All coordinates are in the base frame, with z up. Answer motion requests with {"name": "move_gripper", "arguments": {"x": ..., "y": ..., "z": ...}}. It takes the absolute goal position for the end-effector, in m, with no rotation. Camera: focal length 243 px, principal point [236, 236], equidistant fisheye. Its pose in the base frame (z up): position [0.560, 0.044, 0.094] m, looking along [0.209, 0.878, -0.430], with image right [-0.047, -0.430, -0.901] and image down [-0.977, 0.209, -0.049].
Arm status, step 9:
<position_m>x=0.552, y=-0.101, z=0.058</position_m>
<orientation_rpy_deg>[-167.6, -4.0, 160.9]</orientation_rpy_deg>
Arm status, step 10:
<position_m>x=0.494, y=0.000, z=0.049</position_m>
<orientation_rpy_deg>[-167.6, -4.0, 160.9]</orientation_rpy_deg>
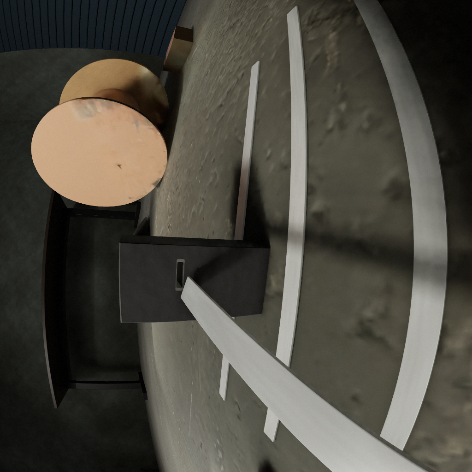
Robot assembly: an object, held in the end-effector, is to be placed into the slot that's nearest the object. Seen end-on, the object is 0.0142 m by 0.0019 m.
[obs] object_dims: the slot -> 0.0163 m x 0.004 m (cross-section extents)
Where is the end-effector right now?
x=0.494, y=0.000, z=0.049
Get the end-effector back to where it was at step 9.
{"name": "move_gripper", "arguments": {"x": 0.552, "y": -0.101, "z": 0.058}}
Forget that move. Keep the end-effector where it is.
{"name": "move_gripper", "arguments": {"x": 0.494, "y": 0.000, "z": 0.049}}
